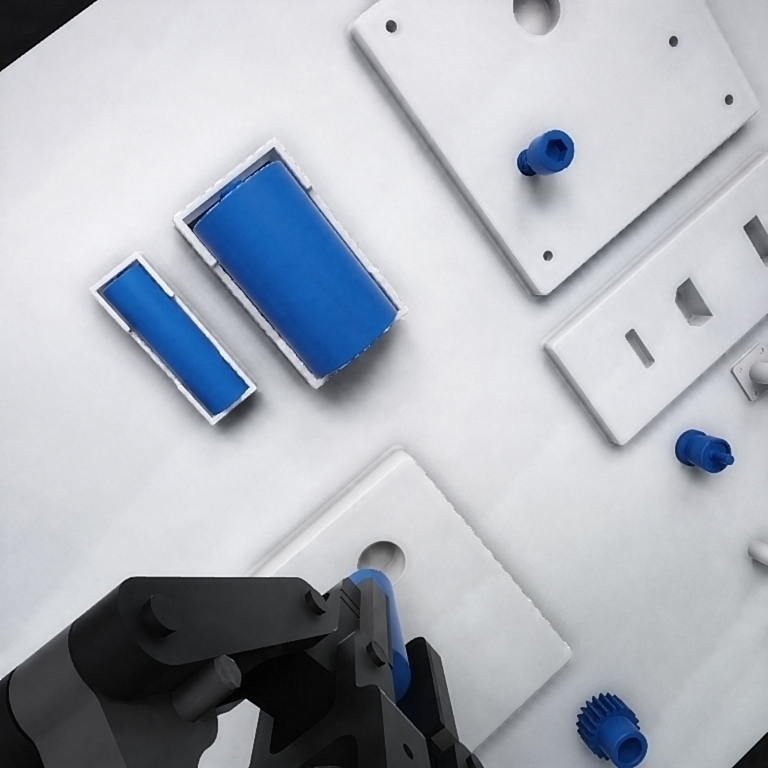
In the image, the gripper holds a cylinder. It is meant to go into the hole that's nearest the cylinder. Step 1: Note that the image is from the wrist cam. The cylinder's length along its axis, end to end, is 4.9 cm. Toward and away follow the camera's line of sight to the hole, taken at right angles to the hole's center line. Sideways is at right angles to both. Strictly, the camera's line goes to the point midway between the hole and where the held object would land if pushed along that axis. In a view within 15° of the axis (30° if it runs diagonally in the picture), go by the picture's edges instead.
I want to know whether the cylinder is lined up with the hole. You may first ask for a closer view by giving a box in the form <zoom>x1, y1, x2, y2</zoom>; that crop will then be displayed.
<zoom>290, 480, 440, 630</zoom>
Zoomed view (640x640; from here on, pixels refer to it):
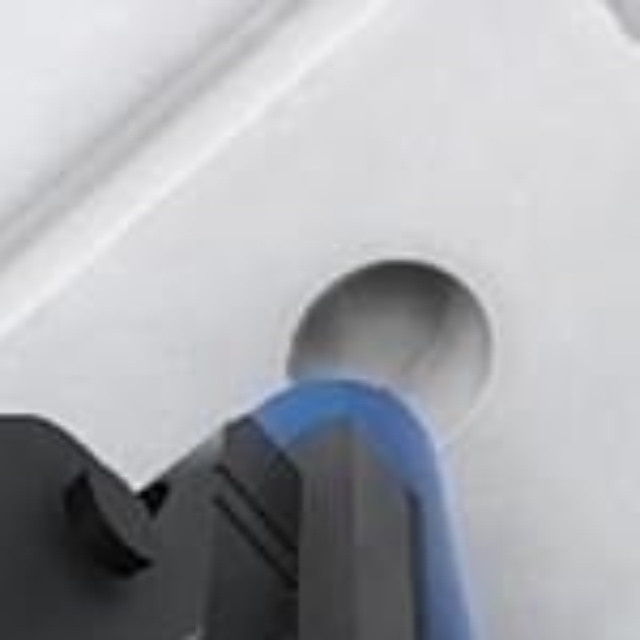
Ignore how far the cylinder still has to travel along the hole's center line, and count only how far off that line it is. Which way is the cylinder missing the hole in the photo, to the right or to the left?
It's missing it to the left.
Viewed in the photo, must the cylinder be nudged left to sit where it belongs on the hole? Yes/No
No
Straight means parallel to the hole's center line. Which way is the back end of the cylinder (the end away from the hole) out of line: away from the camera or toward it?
Toward it
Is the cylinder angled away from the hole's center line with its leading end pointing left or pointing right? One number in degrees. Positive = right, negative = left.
7.8
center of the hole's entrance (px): (391, 362)
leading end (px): (329, 482)
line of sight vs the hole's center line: 26.5 degrees
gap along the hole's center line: 19.6 mm
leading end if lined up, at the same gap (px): (454, 466)
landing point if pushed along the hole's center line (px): (276, 375)
